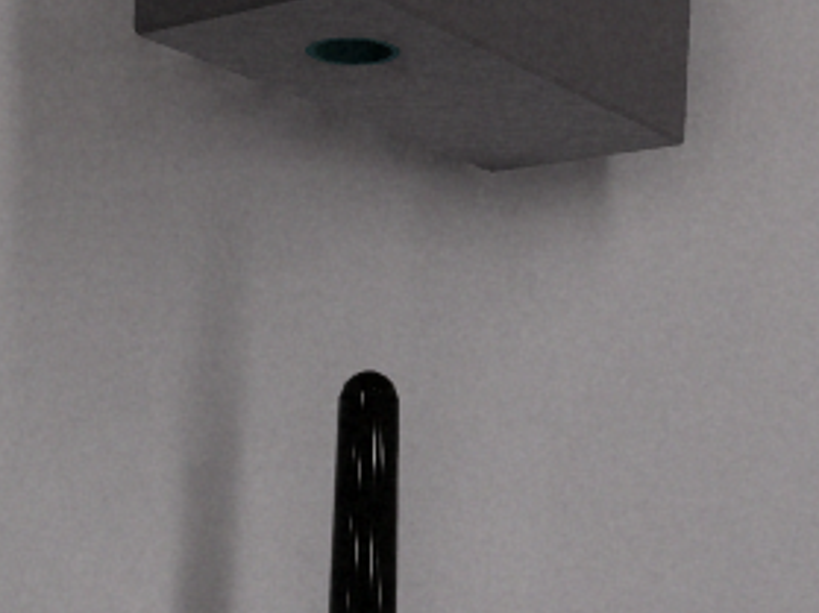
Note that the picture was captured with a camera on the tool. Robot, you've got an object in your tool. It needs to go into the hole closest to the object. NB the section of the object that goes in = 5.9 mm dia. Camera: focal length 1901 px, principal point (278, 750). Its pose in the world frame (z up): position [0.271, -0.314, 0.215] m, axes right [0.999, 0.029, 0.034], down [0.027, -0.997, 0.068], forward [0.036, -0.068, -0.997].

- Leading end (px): (369, 371)
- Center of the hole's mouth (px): (352, 51)
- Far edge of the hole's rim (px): (352, 63)
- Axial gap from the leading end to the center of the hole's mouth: 27.8 mm
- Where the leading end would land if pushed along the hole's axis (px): (379, 60)
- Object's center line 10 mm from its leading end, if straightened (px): (365, 482)
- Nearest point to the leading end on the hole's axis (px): (342, 367)
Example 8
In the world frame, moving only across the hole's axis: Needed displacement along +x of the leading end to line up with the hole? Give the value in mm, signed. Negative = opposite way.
-2.6
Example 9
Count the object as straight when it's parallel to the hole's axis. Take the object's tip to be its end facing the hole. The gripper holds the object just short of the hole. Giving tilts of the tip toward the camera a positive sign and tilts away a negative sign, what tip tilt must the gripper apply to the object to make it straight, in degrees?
+6°
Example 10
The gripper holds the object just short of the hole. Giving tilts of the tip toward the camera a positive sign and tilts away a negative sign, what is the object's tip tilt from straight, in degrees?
-6°
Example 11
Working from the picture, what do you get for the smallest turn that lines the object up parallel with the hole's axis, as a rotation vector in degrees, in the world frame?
[6, 0, 0]
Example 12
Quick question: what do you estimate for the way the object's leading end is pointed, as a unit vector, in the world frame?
[0.00, 0.99, -0.10]
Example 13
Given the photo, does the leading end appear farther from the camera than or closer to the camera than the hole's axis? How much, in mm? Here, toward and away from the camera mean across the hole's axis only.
2.3 mm farther
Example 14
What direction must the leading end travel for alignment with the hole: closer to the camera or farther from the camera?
Closer
